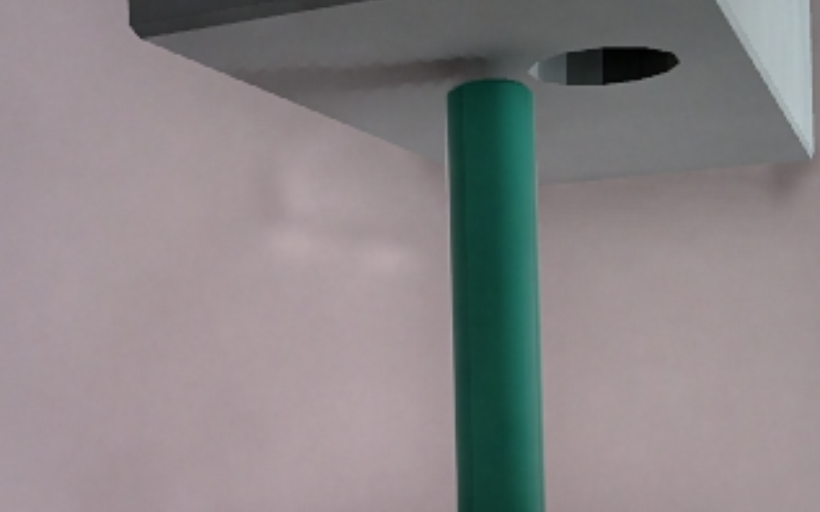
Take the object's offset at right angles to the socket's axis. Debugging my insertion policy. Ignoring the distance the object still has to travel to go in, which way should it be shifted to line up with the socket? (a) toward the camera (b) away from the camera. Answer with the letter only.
b
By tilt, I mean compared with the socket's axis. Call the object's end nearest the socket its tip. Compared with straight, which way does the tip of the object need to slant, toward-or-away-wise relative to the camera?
Toward the camera
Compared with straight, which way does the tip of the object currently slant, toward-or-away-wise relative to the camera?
Away from the camera
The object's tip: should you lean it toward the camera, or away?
toward
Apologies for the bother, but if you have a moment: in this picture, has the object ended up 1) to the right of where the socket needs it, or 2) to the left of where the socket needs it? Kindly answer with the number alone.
2
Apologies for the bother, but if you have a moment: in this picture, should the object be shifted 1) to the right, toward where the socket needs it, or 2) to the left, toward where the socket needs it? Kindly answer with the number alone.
1
